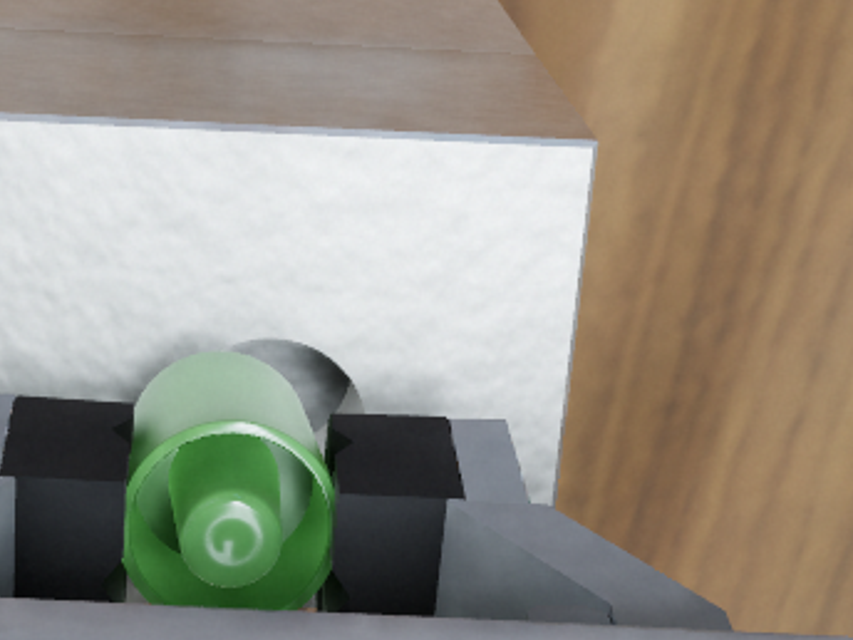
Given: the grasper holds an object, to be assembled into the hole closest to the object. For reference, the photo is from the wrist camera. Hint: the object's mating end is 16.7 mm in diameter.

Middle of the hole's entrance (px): [268, 430]
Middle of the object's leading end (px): [218, 435]
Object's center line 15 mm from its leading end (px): [225, 490]
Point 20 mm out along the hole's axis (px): [279, 523]
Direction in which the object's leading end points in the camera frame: [-0.08, -0.26, 0.96]
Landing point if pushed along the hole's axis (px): [215, 390]
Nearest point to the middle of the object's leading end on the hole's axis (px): [273, 477]
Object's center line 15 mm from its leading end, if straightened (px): [223, 508]

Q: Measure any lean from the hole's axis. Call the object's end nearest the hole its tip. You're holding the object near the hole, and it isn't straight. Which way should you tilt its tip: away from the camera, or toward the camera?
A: toward

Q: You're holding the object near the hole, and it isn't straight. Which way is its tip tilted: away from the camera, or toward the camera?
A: away

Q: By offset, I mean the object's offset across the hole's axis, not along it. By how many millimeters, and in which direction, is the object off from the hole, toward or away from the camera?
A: 5 mm toward the camera
